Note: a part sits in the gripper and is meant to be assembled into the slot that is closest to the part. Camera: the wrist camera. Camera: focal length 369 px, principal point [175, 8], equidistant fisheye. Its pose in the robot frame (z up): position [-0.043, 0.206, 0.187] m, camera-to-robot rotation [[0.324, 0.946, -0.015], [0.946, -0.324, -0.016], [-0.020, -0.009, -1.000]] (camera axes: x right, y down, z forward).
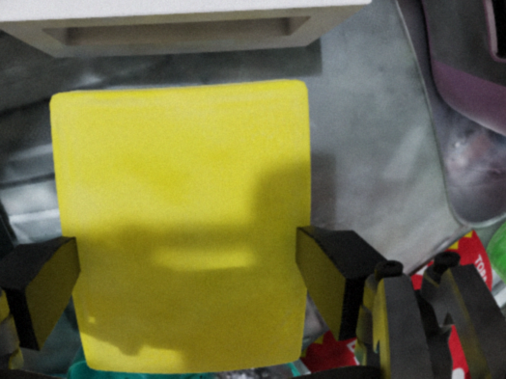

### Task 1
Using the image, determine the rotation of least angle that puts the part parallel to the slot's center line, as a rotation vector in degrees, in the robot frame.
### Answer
[-2, -7, -1]
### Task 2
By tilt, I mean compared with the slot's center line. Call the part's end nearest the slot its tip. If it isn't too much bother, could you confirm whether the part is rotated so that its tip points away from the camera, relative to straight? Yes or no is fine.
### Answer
No
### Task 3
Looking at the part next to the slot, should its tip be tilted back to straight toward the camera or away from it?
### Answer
Its tip should be tilted back away from the camera.
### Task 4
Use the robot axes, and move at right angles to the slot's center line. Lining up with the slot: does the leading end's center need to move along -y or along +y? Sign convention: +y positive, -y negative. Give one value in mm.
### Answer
0.3
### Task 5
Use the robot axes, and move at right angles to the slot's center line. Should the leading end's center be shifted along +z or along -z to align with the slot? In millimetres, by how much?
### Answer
+z, 0.5 mm
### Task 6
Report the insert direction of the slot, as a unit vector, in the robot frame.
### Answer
[-0.92, 0.27, -0.28]
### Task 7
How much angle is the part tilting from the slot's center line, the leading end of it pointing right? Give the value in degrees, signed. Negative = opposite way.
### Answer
-0.9
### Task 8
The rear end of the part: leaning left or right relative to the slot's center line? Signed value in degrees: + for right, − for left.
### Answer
0.9
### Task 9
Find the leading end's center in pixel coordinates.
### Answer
[177, 87]
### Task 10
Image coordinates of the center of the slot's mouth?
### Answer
[176, 33]
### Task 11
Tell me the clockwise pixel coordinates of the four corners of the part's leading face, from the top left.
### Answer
[49, 92], [71, 90], [286, 77], [306, 78]
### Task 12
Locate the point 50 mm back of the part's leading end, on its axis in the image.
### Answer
[185, 225]
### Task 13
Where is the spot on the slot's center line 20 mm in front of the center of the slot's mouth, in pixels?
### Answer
[178, 91]
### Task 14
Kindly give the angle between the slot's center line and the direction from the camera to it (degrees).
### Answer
76.8 degrees
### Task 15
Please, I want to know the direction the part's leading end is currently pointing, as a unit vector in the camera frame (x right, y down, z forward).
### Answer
[-0.06, -0.98, 0.17]
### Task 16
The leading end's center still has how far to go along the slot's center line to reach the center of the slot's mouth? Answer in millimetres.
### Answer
18.7 mm
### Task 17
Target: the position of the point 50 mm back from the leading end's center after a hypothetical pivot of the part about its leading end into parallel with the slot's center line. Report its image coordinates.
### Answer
[183, 231]
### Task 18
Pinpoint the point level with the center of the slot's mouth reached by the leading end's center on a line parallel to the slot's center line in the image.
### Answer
[175, 33]
